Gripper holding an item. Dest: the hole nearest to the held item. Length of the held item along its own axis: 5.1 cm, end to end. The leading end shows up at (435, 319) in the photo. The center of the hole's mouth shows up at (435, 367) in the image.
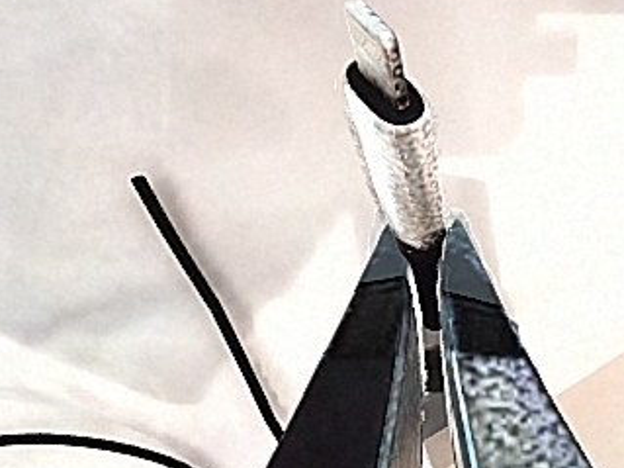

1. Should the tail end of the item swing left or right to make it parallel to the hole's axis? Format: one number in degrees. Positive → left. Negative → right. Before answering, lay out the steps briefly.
Leading end at (435, 319)
50 mm back along its center line: (371, 28)
If it were straight, that would be at (375, 31)
The difference has a component of 2.9 px left
At about 12.25 px/mm, that's 2.9 / 12.25 = 0.2 mm
Its tail end leans asin(0.2 / 50) = 0° that way
Final answer: 0

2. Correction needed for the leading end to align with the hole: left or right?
left

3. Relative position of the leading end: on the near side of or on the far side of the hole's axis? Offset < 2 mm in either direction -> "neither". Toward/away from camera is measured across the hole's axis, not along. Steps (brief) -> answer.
Leading end at (435, 319), hole at (435, 367)
Gap along the axis ≈ 27.9 mm
Pushed straight in, it lands at (450, 386)
Its miss has a component of 21.9 px to the near side
Scale that way ≈ 4.68 px/mm
Offset = 21.9 / 4.68 = 4.7 mm
Final answer: near side
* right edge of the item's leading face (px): (450, 315)
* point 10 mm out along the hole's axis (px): (429, 345)
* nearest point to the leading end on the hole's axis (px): (417, 296)
